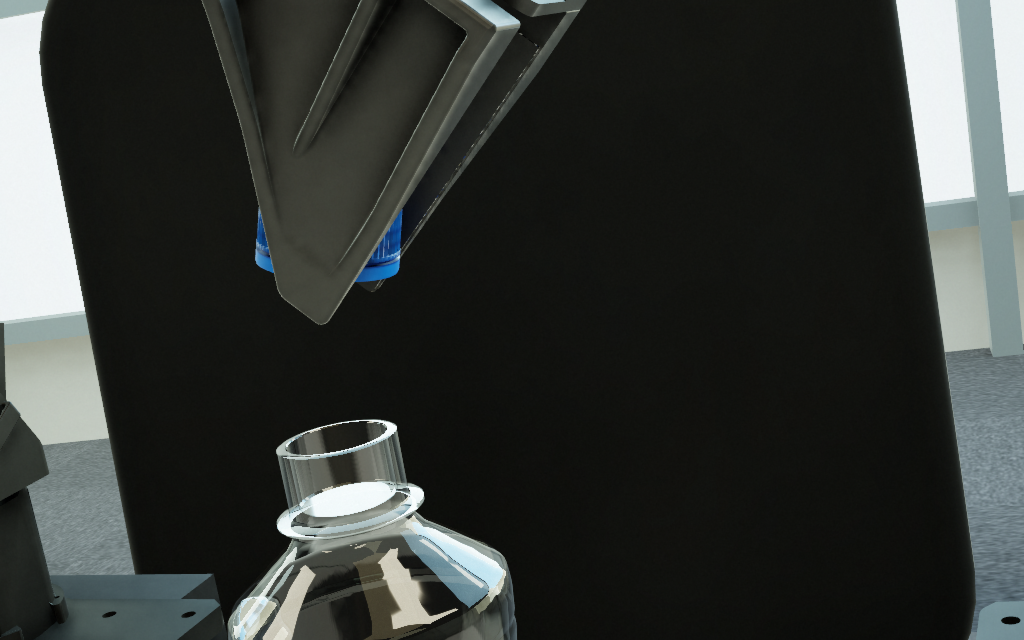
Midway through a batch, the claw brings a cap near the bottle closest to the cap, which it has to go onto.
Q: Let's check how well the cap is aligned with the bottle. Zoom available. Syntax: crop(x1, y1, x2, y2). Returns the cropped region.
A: crop(120, 190, 450, 520)
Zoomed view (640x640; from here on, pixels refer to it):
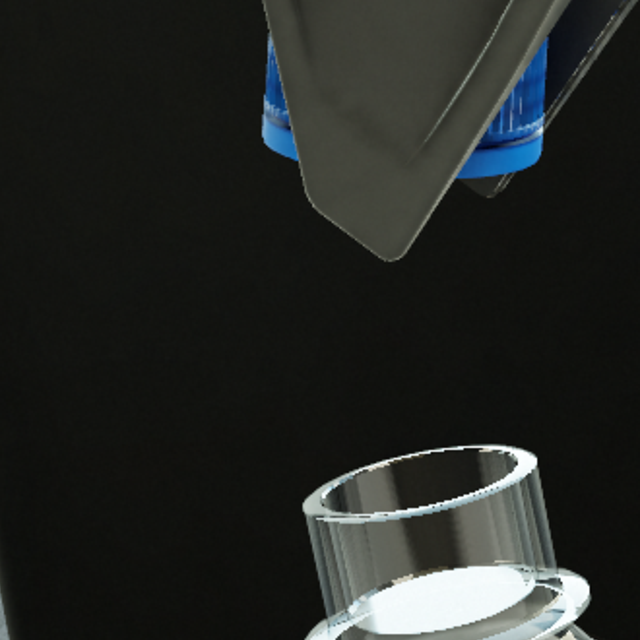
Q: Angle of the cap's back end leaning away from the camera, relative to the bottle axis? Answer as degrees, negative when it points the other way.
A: -5.0
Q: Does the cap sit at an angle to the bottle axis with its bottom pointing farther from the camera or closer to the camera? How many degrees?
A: 5.0 deg farther
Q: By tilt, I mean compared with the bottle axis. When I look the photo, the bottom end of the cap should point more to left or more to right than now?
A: right
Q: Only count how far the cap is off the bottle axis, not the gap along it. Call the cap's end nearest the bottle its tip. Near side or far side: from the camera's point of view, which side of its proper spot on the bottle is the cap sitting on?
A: Far side
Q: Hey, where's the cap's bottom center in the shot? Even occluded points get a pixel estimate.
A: (402, 145)
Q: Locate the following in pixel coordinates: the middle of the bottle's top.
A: (419, 479)
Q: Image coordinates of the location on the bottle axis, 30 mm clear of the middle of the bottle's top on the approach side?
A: (367, 221)
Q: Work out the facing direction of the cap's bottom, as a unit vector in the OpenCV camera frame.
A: [-0.09, 0.96, 0.25]
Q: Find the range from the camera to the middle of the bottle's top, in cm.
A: 31.7 cm
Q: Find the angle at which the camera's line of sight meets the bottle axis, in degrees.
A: 74.8
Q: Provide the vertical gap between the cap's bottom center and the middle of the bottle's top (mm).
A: 35.2
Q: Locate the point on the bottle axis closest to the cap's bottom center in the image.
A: (358, 176)
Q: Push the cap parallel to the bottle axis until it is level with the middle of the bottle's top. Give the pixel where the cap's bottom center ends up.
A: (459, 434)
